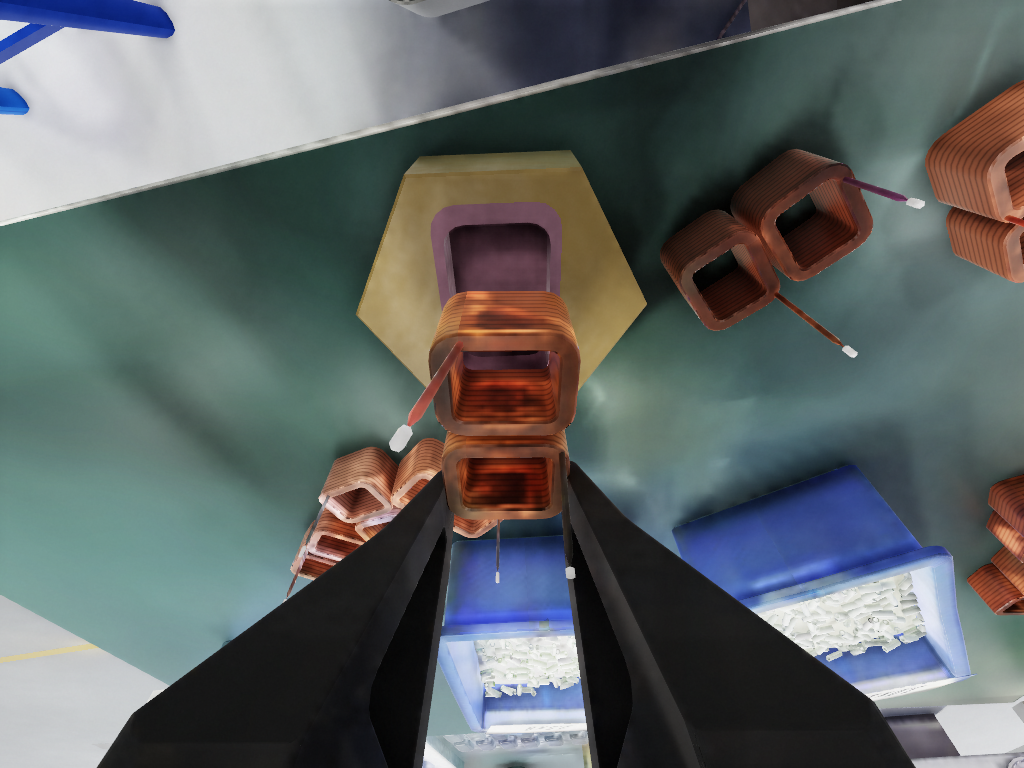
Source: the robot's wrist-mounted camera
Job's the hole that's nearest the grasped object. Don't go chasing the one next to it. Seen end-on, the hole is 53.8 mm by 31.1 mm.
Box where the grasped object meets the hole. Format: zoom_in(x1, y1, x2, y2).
zoom_in(150, 148, 770, 768)
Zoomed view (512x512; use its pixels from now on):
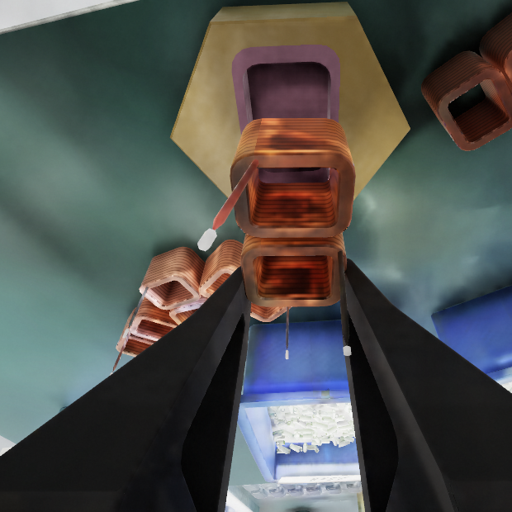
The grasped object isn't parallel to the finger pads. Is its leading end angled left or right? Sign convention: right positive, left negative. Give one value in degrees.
0
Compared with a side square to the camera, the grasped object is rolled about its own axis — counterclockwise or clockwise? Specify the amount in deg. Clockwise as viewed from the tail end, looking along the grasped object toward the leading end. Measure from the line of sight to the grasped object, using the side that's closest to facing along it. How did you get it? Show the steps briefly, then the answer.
Across its leading end, its midline runs from [247, 196] to [341, 196]
Square to the camera, that would run from [247, 195] to [341, 197]
So it's rolled about 2° counterclockwise
=> 2° counterclockwise
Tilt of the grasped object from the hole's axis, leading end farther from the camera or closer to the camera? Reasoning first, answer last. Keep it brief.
Leading end at [294, 196]
50 mm back along its center line: [291, 332]
If it were straight, that would be at [293, 343]
The difference has a component of 10.6 px closer to the camera
At about 2.67 px/mm, that's 10.6 / 2.67 = 4.0 mm
Its tail end leans asin(4.0 / 50) = 5° that way, so its leading end points farther from the camera
=> farther
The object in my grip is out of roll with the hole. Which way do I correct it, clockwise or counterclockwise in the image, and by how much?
Counterclockwise, by 2°.
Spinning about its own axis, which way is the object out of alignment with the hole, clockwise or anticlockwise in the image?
It's out clockwise.
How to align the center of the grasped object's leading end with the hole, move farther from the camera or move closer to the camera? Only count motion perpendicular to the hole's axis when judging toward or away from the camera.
closer
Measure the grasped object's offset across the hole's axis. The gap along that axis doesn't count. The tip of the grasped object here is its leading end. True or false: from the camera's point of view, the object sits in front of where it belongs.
False
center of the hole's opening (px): [289, 133]
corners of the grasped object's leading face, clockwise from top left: [239, 117], [346, 117], [336, 257], [253, 257]
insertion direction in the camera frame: [-0.01, -0.61, 0.79]
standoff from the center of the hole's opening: 32.7 mm
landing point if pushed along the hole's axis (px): [294, 145]
